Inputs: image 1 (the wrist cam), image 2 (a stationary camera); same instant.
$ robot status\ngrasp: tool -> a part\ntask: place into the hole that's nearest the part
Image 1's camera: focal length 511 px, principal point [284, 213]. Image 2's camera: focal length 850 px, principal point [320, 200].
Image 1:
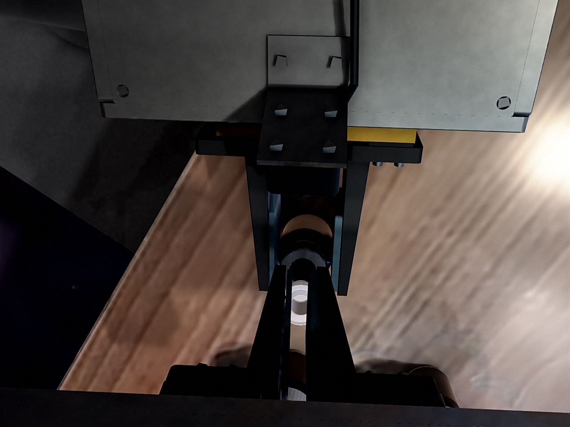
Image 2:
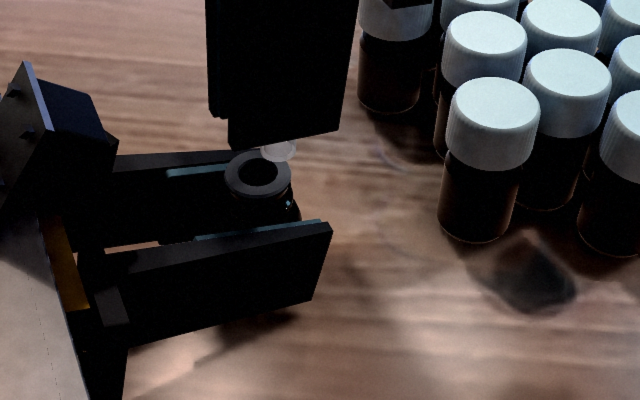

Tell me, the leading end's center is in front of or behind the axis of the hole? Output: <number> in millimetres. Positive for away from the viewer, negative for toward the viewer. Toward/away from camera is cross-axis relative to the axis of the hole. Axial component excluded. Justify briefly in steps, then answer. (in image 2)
Image 2: leading end at [278, 150], hole at [257, 172]
Image 1: leading end at [300, 291], hole at [302, 271]
Let g be the gap along the axis, d the offset away from image 2's camera, and s the offset to the right in image 2
s ≈ 6.0 mm
In image 2 it looks 5.6 mm out along the axis: 0.72 g + 0.7 d - 0.01 s = 5.6
In image 1 it looks 0.4 mm across the axis (right is positive): 0.97 d - 0.25 s = 0.4
Solving: g = 6.0 mm, d = 2.0 mm
So: 2.0
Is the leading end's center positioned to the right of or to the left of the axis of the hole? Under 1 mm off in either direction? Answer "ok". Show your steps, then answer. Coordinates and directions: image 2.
Leading end at [278, 150], hole at [257, 172]
Gap along the axis ≈ 6.0 mm
Pushed straight in, it lands at [278, 166]
Its miss has a component of 21.1 px to the right
Scale that way ≈ 3.51 px/mm
Offset = 21.1 / 3.51 = 6.0 mm
So: Right
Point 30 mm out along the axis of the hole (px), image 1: [298, 302]
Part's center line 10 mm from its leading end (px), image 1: [300, 302]
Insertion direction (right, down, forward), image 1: [0.09, -0.26, 0.96]
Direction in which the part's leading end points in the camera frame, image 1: [0.03, -0.28, 0.96]
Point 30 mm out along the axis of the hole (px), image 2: [253, 88]
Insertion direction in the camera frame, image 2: [-0.01, 0.69, 0.72]
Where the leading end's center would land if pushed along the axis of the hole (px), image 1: [301, 285]
